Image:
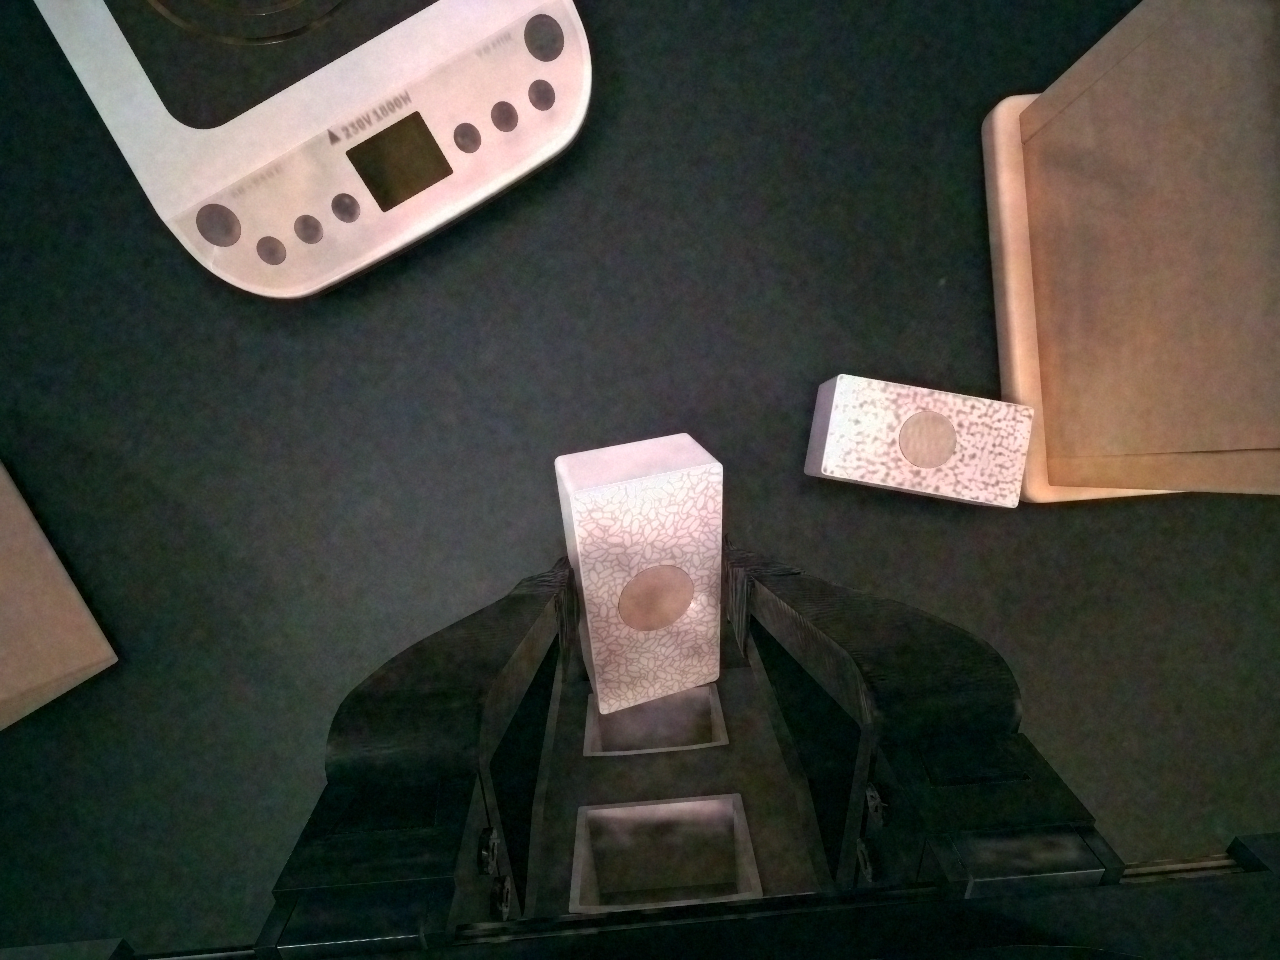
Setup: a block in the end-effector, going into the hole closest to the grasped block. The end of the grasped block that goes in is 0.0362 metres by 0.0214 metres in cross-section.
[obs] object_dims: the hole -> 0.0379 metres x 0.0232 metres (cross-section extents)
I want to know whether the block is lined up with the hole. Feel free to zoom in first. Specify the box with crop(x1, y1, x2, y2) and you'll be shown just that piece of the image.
crop(480, 400, 960, 880)
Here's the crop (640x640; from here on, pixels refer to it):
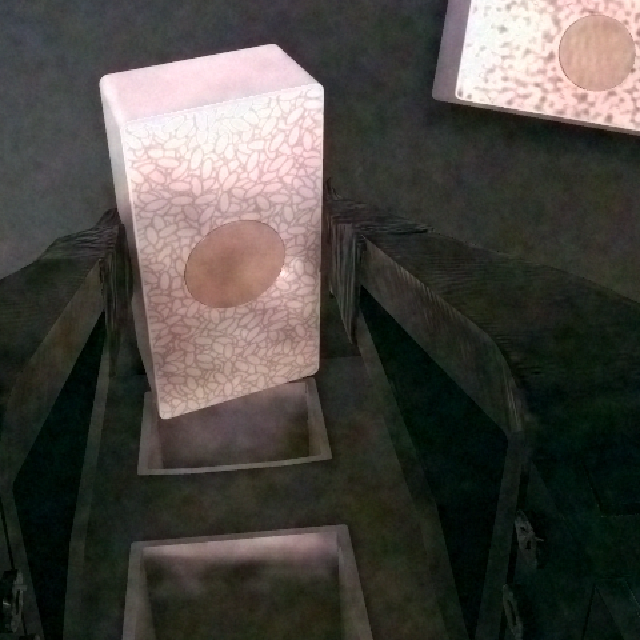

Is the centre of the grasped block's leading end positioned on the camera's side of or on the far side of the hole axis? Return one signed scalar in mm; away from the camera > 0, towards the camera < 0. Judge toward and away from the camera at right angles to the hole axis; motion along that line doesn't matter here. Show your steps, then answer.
Leading end at (226, 362), hole at (232, 424)
Gap along the axis ≈ 16.8 mm
Pushed straight in, it lands at (232, 420)
Its miss has a component of 3.1 px away from the camera
Scale that way ≈ 3.27 px/mm
Offset = 3.1 / 3.27 = 0.9 mm
Final answer: 0.9

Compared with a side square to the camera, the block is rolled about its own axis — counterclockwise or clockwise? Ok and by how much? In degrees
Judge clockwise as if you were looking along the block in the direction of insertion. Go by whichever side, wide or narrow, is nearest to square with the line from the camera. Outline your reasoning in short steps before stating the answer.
Across its leading end, its midline runs from (149, 385) to (299, 340)
Square to the camera, that would run from (147, 368) to (306, 355)
So it's rolled about 16° counterclockwise
Final answer: 16° counterclockwise

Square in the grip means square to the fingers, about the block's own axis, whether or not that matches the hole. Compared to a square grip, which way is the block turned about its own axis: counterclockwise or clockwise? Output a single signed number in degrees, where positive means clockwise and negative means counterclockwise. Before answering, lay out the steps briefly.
Across its leading end, its midline runs from (149, 385) to (299, 340)
Square in the fingers, that would run from (147, 368) to (306, 355)
So it's rolled about 15° counterclockwise
Final answer: -15

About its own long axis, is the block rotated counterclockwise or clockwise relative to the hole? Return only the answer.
Counterclockwise

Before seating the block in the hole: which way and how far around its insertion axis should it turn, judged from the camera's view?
clockwise 16°

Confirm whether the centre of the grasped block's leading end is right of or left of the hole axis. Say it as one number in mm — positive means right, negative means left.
0.2

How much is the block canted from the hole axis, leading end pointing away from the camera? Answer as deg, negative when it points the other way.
7

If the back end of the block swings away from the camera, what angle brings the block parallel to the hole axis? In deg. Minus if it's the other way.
7

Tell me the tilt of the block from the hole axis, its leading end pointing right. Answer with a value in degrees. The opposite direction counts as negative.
-1
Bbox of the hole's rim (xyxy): [147, 381, 322, 472]
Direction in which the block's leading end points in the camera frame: [0.06, 0.89, 0.46]
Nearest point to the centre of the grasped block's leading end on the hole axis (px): (226, 365)
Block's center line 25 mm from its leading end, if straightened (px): (217, 266)
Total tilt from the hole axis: 7°
